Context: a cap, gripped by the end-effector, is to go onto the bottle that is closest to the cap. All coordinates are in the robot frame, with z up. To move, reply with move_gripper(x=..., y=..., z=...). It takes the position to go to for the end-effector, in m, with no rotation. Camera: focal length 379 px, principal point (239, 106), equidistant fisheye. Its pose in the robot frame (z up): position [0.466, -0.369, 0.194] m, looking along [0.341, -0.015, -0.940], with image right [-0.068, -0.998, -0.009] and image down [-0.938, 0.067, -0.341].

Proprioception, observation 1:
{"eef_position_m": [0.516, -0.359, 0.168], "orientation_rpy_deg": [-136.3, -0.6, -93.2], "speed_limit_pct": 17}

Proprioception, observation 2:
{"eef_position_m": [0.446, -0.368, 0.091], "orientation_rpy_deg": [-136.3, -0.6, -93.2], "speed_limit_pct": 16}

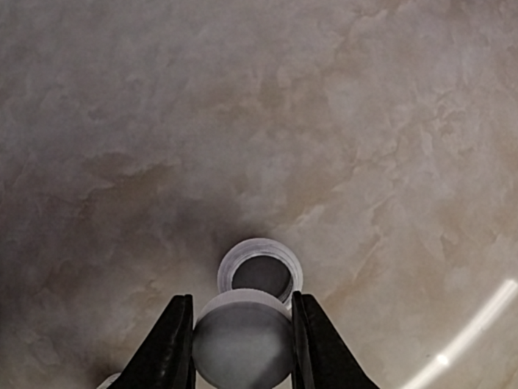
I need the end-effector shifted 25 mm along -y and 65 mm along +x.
move_gripper(x=0.511, y=-0.393, z=0.091)

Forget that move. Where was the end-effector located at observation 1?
[0.516, -0.359, 0.168]

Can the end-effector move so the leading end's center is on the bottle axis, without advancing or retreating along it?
move_gripper(x=0.457, y=-0.375, z=0.091)
